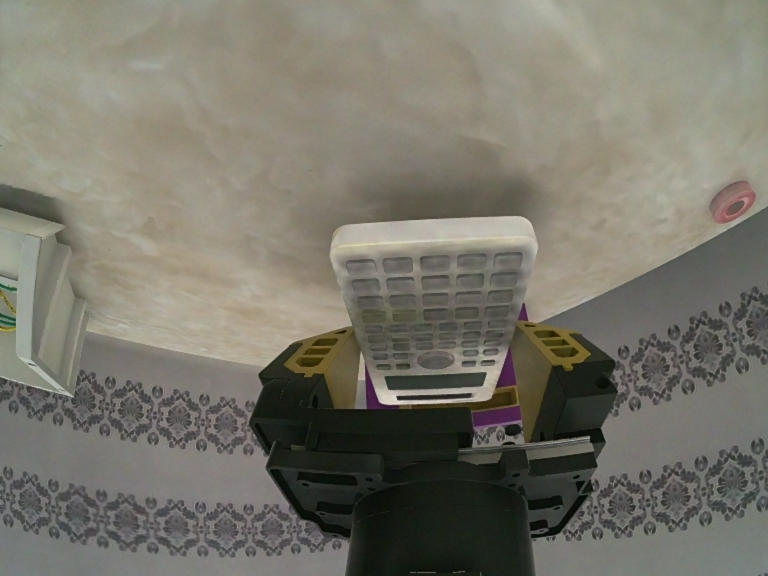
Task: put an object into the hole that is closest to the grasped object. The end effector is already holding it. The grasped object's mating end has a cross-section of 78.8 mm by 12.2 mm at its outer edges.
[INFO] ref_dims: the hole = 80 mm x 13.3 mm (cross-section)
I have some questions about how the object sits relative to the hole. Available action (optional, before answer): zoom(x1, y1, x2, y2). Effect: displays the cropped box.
zoom(270, 140, 590, 460)
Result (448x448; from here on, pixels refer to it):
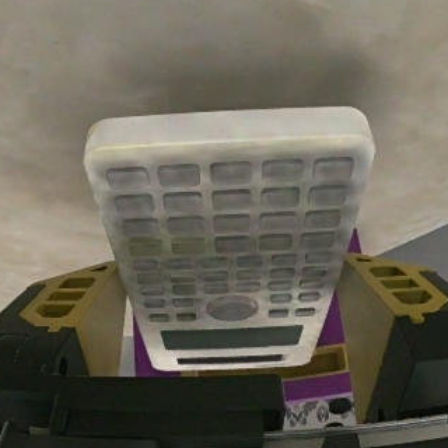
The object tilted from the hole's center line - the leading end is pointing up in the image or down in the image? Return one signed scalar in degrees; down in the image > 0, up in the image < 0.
10.6
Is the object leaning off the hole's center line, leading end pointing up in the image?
No
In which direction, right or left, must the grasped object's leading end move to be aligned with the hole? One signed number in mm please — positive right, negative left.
21.1
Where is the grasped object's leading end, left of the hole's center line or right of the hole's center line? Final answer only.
Left
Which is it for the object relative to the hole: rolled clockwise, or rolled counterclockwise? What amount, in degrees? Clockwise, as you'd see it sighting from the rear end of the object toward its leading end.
3.8 degrees clockwise
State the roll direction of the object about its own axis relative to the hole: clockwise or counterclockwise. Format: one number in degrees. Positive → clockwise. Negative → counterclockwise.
3.8
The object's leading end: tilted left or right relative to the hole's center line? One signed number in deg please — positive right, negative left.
-0.8
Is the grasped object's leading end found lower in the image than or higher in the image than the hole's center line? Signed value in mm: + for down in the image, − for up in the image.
-4.1
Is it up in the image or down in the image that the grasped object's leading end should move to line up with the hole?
Down
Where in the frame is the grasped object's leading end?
(231, 358)
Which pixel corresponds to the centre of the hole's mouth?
(271, 367)
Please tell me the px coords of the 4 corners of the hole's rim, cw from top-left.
(195, 363), (342, 345), (346, 370), (197, 388)
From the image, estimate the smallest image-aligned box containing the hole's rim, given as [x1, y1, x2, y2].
[195, 345, 346, 388]
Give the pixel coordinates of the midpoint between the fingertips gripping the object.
(231, 267)
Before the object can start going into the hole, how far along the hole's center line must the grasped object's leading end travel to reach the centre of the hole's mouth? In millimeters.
Unclear when looking along the axis: roughly 3 to 32 mm. A look from the side would settle it.
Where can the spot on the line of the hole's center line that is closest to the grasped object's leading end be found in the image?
(273, 364)
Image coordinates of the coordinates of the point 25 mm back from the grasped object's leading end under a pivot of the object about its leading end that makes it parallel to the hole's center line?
(231, 349)
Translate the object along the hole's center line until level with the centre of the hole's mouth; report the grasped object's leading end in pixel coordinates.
(231, 362)
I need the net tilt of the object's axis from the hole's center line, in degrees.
10.6
